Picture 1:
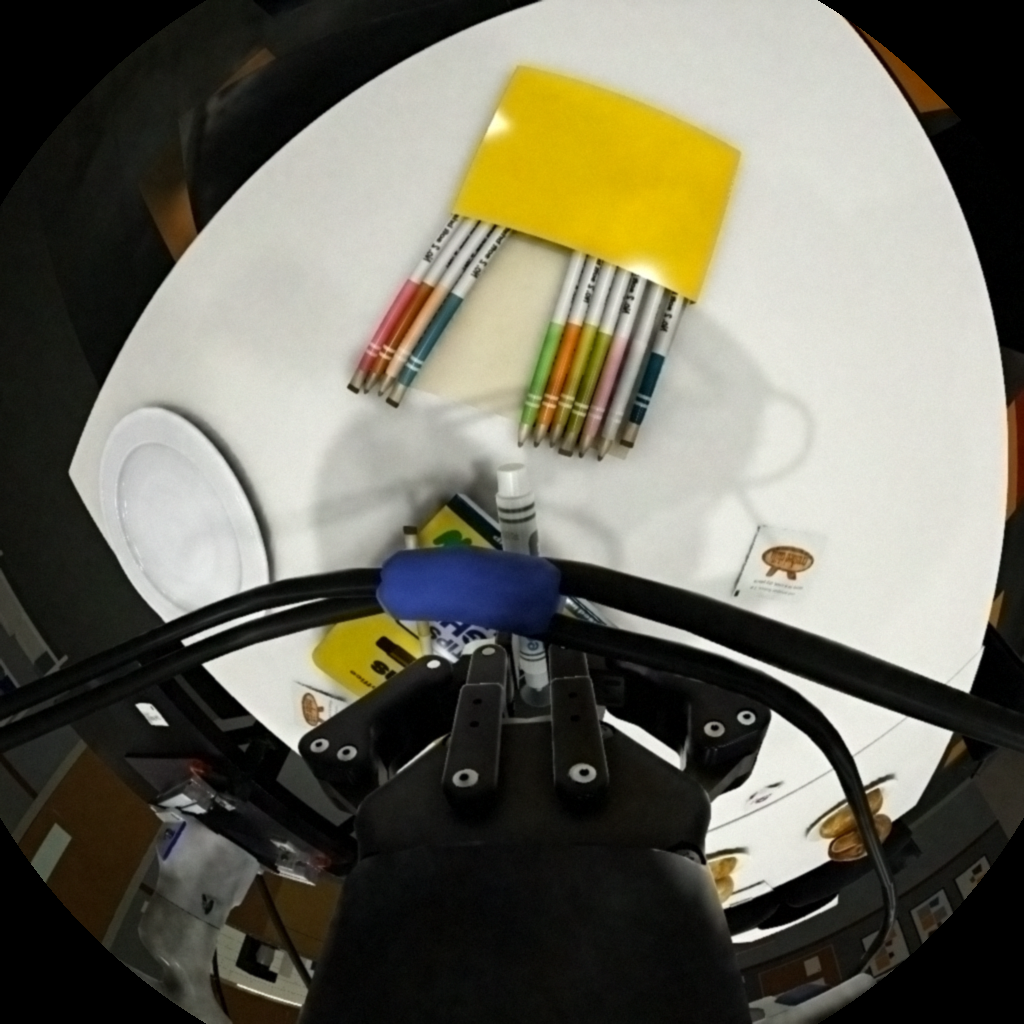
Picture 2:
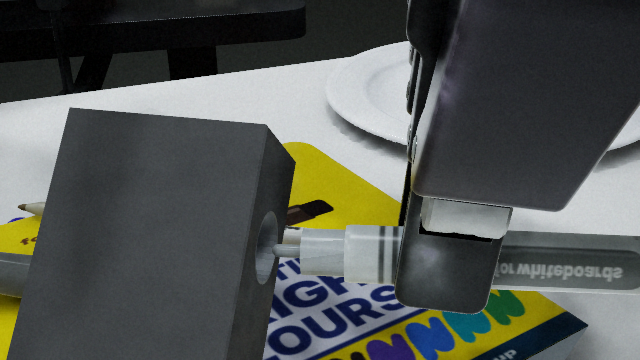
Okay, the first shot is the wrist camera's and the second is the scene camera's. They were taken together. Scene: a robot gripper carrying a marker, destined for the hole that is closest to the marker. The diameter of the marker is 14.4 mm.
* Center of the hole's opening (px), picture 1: [539, 692]
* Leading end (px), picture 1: [539, 690]
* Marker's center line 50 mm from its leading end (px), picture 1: [529, 610]
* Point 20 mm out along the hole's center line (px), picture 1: [541, 664]
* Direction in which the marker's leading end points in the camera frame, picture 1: [0.12, 0.92, 0.38]
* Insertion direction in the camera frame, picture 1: [-0.02, 0.92, 0.38]
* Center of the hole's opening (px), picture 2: [267, 247]
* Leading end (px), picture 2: [272, 250]
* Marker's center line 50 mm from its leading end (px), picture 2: [473, 258]
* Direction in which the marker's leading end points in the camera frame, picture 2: [-0.99, -0.03, 0.11]
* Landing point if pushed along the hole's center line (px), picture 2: [267, 249]
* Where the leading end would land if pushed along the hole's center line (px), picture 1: [538, 691]
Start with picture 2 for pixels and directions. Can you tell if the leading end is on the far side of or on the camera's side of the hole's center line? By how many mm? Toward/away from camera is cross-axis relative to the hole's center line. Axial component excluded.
0 mm
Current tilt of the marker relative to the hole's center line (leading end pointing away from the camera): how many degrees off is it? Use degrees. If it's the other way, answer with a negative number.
-6
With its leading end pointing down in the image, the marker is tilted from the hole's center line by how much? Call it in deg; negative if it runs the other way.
5
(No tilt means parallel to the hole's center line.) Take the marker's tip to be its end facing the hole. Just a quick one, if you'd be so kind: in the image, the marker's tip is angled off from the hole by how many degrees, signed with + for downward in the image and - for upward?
+5°
